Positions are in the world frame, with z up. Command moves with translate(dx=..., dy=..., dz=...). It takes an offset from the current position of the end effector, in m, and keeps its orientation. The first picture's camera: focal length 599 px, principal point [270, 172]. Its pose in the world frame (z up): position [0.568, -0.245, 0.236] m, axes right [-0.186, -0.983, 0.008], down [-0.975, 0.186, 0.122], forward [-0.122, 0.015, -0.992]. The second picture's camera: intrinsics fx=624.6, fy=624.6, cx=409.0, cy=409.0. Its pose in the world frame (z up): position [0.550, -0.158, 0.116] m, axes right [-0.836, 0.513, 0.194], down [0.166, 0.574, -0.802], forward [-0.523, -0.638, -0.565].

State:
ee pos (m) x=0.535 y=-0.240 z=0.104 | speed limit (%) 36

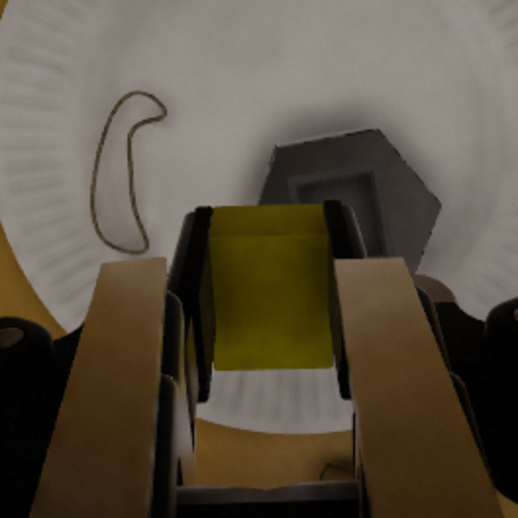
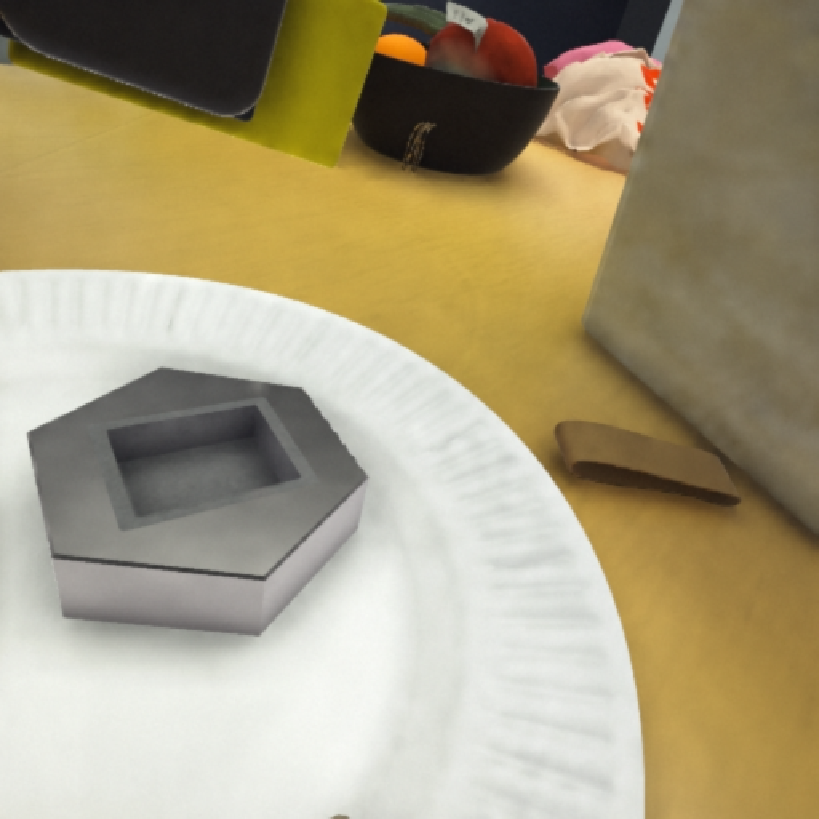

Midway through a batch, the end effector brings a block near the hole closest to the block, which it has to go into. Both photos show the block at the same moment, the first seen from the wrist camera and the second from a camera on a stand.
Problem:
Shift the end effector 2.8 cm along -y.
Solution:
translate(dx=0.000, dy=-0.028, dz=0.000)

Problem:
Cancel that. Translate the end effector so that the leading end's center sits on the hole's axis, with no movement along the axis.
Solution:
translate(dx=-0.011, dy=-0.025, dz=0.000)
